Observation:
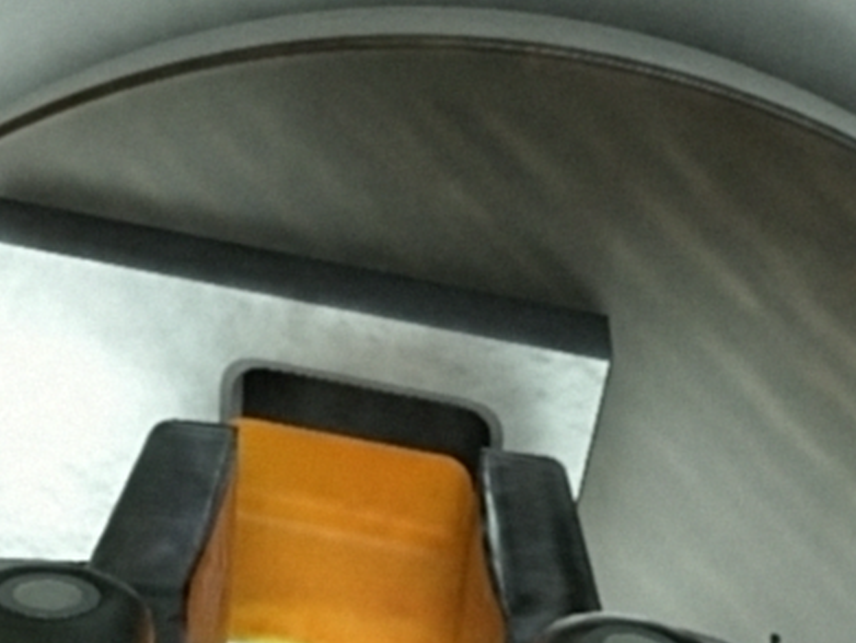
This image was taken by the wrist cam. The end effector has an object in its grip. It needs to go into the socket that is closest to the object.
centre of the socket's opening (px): [357, 480]
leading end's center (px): [345, 509]
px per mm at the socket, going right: 11.7
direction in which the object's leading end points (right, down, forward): [0.12, -0.45, 0.89]
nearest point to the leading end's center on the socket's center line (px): [352, 504]
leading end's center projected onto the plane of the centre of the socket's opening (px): [351, 485]
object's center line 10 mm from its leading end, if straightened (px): [334, 565]
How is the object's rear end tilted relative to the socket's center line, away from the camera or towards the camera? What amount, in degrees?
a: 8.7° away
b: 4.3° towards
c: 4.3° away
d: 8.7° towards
a
